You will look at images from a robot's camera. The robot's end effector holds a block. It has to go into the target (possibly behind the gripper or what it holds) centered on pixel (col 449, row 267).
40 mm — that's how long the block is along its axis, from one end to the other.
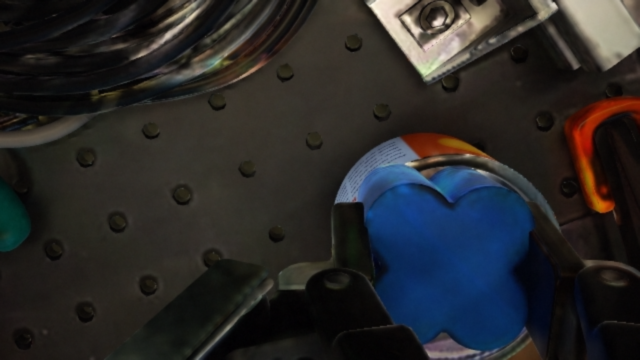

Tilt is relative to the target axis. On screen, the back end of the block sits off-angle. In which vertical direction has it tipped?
Up
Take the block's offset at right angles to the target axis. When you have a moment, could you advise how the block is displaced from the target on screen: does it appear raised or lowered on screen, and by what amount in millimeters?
Raised, 11.5 mm
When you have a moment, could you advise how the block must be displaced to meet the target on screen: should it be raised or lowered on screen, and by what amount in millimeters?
Lowered, 11.5 mm
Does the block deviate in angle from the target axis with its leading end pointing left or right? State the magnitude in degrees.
Right, 1°
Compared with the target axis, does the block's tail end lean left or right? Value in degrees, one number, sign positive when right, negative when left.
-1
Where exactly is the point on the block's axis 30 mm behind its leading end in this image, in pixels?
(441, 258)
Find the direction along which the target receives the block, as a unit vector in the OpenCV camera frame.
[-0.01, -0.18, 0.98]
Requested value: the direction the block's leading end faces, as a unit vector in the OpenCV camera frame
[0.01, -0.13, 0.99]
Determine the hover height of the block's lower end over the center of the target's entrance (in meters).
0.0036 m
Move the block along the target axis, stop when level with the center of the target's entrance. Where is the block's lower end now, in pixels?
(421, 228)
